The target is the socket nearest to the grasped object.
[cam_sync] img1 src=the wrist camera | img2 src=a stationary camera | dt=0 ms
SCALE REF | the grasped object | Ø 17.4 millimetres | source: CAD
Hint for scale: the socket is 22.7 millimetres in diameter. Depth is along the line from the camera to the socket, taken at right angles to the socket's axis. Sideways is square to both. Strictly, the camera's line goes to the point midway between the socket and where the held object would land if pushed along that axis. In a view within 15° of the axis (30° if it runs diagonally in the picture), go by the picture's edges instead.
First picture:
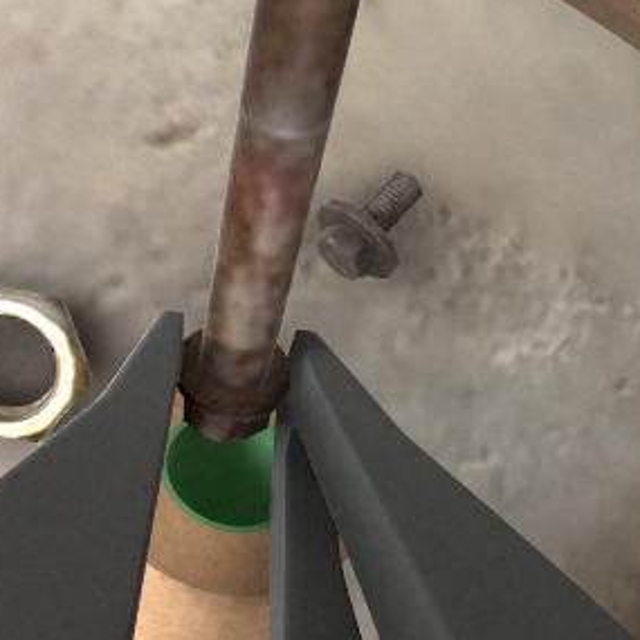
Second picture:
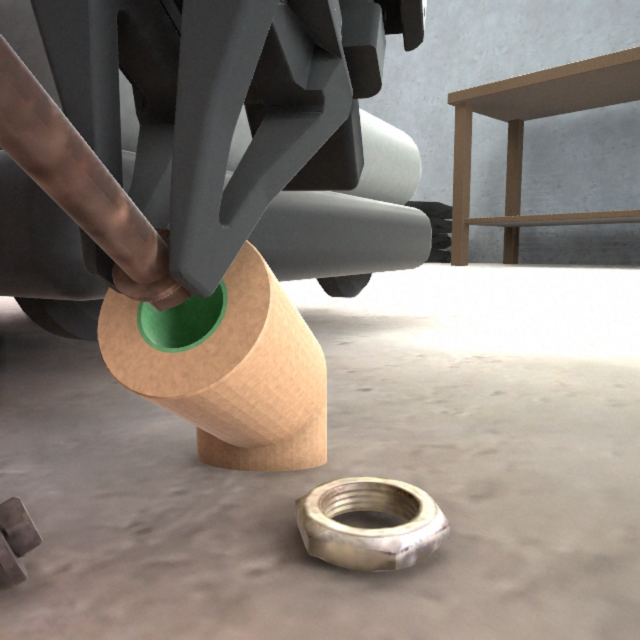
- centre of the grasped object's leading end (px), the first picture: [224, 409]
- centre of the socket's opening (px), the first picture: [233, 468]
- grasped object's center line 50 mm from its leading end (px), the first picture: [281, 129]
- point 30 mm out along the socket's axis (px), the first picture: [277, 348]
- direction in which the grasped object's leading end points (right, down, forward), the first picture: [-0.10, 0.63, 0.77]
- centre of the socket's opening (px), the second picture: [181, 306]
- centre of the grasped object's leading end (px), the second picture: [169, 284]
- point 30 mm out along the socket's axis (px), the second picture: [115, 245]
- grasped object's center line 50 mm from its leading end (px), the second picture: [30, 128]
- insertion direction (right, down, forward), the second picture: [0.24, 0.40, 0.88]
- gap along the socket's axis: 14.1 mm
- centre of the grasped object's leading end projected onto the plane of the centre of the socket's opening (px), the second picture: [196, 309]
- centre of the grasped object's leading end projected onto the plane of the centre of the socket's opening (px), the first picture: [208, 460]
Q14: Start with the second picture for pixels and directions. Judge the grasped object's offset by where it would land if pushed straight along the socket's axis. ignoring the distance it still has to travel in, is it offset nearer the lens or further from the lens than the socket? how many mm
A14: nearer the lens, 3.9 mm
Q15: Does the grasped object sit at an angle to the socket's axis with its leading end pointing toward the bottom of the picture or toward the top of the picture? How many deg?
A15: down, 3 degrees
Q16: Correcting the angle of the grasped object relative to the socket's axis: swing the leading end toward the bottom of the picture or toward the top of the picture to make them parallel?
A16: up
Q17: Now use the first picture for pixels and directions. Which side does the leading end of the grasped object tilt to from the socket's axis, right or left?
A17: right
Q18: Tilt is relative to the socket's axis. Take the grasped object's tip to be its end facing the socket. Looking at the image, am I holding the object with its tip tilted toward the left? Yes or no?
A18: No
